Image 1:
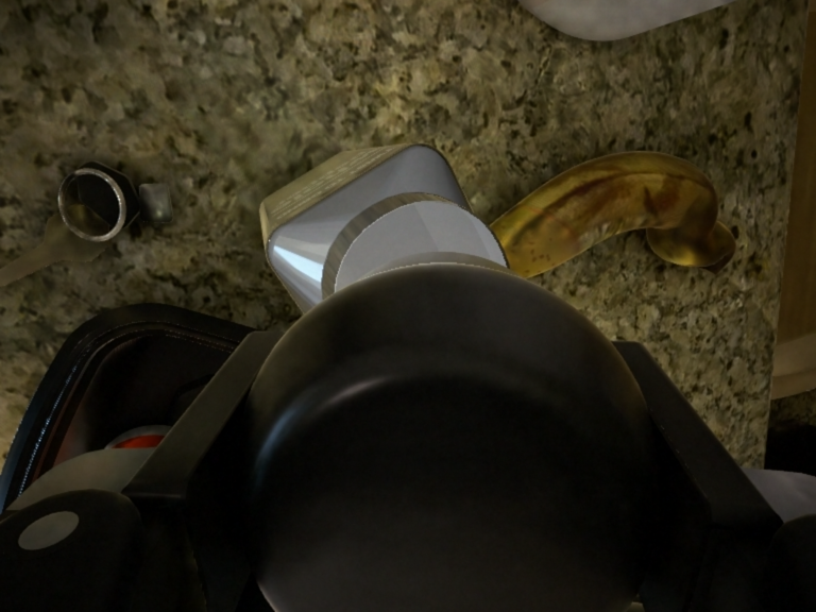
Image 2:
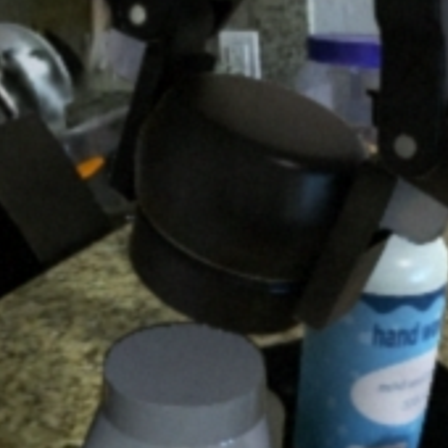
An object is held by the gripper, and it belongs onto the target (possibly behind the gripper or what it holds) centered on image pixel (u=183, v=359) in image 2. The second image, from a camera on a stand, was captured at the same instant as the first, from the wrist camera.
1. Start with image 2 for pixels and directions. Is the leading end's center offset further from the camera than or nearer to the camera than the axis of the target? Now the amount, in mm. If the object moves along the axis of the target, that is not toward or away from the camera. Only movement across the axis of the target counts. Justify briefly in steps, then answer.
Image 2: leading end at (222, 269), target at (183, 359)
Image 1: leading end at (440, 377), target at (427, 296)
Let g be the gap along the axis, d the offset away from image 2's camera, and s the offset to the right in image 2
s ≈ 9.7 mm
In image 2 it looks 21.5 mm out along the axis: 0.86 g + 0.51 d - 0.02 s = 21.5
In image 1 it looks 10.9 mm out along the axis: 0.41 g + 0.89 d - 0.23 s = 10.9
Solving: g = 22.7 mm, d = 4.3 mm
So: further, 4.3 mm

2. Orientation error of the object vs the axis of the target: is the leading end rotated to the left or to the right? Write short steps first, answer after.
Leading end at (222, 269)
30 mm back along its center line: (257, 161)
If it were straight, that would be at (218, 147)
The difference has a component of 37.4 px to the right
At about 4.46 px/mm, that's 37.4 / 4.46 = 8.4 mm
Its back end leans asin(8.4 / 30) = 16° that way, so its leading end points to the left
So: left

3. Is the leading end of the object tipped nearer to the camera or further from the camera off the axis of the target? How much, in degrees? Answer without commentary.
further, 12°

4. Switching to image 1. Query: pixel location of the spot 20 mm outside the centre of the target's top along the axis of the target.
(462, 322)

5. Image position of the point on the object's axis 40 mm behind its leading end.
(440, 532)

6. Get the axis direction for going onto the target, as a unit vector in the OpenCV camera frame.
[-0.29, -0.26, 0.92]

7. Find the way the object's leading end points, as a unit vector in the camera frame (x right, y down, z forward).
[0.06, -0.28, 0.96]

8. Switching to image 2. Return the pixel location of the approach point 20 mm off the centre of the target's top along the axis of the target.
(182, 287)

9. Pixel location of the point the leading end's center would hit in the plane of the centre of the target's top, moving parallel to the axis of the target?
(221, 351)

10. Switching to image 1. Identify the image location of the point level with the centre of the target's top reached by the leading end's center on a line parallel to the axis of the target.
(405, 338)

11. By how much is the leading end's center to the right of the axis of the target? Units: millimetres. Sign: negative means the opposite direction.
-5.1

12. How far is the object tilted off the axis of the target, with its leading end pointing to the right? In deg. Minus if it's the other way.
+20
